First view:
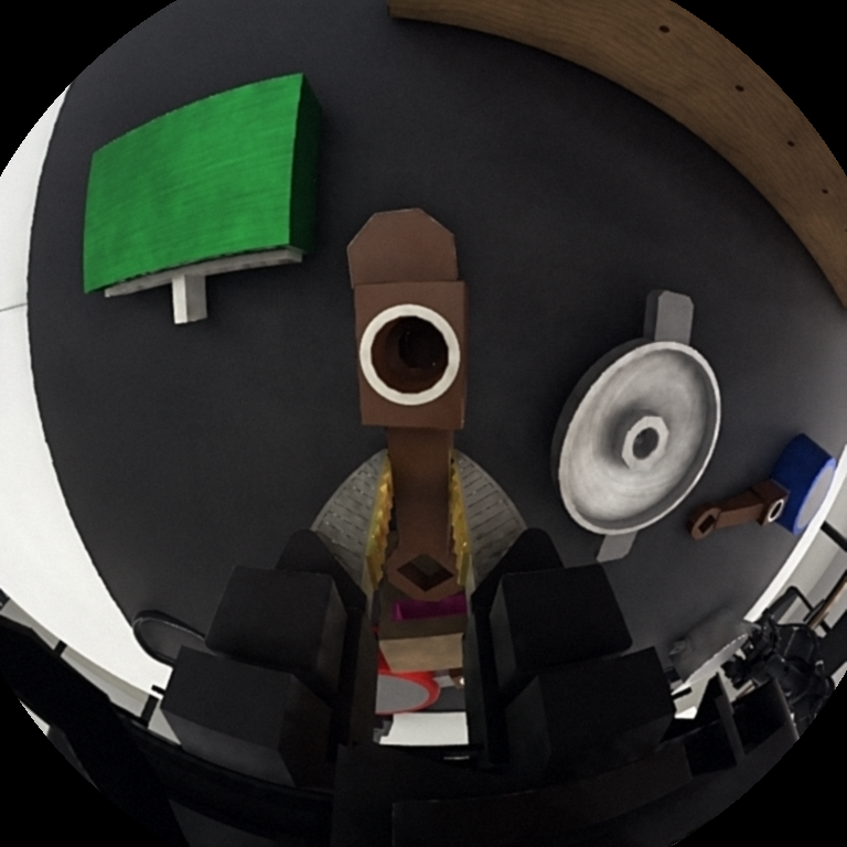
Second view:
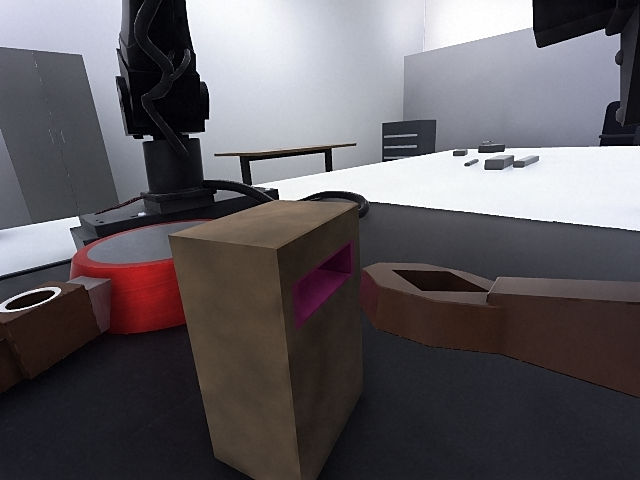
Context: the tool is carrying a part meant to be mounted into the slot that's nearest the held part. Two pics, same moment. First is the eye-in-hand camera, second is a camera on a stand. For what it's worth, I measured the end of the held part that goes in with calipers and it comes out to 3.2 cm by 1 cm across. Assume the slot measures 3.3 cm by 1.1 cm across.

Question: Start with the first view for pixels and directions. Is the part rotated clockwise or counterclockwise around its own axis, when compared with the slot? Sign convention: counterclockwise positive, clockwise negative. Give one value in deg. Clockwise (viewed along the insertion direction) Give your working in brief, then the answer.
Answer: Across its leading end, its midline runs from [412, 591] to [441, 594]
Matched to the slot, that would run from [412, 593] to [441, 592]
So it's rolled about 11° clockwise
=> -11
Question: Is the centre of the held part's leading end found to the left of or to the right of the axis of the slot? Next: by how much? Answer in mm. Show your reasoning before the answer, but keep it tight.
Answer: Leading end at [427, 592], slot at [431, 607]
Gap along the axis ≈ 11.9 mm
Pushed straight in, it lands at [430, 607]
Its miss has a component of 1.7 px left
Scale that way ≈ 2.14 px/mm
Offset = 1.7 / 2.14 = 0.8 mm
=> 0.8 mm left
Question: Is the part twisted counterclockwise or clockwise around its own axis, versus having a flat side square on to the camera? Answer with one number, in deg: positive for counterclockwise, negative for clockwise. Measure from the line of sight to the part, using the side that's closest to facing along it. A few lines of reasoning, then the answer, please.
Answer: Across its leading end, its midline runs from [412, 591] to [441, 594]
Square to the camera, that would run from [412, 592] to [441, 592]
So it's rolled about 9° clockwise
=> -9
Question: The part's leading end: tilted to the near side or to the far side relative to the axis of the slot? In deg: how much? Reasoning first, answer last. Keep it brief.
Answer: Leading end at [427, 592]
50 mm back along its center line: [426, 501]
If it were straight, that would be at [409, 505]
The difference has a component of 2.2 px to the far side
At about 1.59 px/mm, that's 2.2 / 1.59 = 1.4 mm
Its tail end leans asin(1.4 / 50) = 2° that way, so its leading end points to the near side
=> 2 degrees to the near side
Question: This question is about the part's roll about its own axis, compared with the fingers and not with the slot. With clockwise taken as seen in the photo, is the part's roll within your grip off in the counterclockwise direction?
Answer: No
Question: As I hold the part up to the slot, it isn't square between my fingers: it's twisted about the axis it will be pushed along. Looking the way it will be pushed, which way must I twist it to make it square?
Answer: Counterclockwise
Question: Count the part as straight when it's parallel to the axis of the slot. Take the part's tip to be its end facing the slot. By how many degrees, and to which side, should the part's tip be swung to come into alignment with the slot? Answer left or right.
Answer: 7 degrees, right
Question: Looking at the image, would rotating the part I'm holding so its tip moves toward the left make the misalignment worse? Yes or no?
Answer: Yes
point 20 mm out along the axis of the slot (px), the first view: [426, 581]
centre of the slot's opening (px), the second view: [329, 277]
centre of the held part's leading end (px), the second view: [368, 282]
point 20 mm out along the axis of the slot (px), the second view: [396, 288]
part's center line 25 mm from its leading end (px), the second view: [464, 307]
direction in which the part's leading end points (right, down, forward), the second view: [-0.82, -0.16, 0.55]
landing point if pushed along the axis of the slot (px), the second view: [330, 276]
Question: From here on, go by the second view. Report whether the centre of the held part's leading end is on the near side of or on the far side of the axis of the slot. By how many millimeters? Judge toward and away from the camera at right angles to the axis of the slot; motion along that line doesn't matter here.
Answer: 0.6 mm to the far side
